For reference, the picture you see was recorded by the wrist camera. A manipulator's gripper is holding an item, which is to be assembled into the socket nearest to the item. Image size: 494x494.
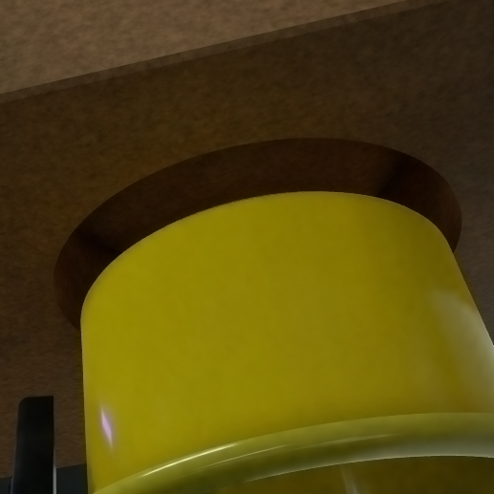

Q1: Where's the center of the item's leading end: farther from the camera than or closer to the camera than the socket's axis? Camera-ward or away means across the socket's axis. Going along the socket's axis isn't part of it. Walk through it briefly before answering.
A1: Leading end at (261, 293), socket at (255, 272)
Gap along the axis ≈ 2.8 mm
Pushed straight in, it lands at (258, 281)
Its miss has a component of 9.4 px farther from the camera
Scale that way ≈ 2.63 px/mm
Offset = 9.4 / 2.63 = 3.6 mm
So: Farther

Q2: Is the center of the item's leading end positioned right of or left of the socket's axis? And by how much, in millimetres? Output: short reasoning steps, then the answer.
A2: Leading end at (261, 293), socket at (255, 272)
Gap along the axis ≈ 2.8 mm
Pushed straight in, it lands at (258, 281)
Its miss has a component of 1.2 px right
Scale that way ≈ 5.23 px/mm
Offset = 1.2 / 5.23 = 0.2 mm
So: 0.2 mm right

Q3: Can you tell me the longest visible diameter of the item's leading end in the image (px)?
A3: 362

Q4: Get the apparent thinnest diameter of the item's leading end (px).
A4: 175

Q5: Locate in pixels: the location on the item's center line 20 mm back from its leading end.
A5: (283, 390)

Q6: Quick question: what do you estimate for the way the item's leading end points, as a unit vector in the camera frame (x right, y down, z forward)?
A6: [-0.10, -0.81, 0.58]

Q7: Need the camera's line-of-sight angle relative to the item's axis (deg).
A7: 61

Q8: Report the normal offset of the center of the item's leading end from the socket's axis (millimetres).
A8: 3.6
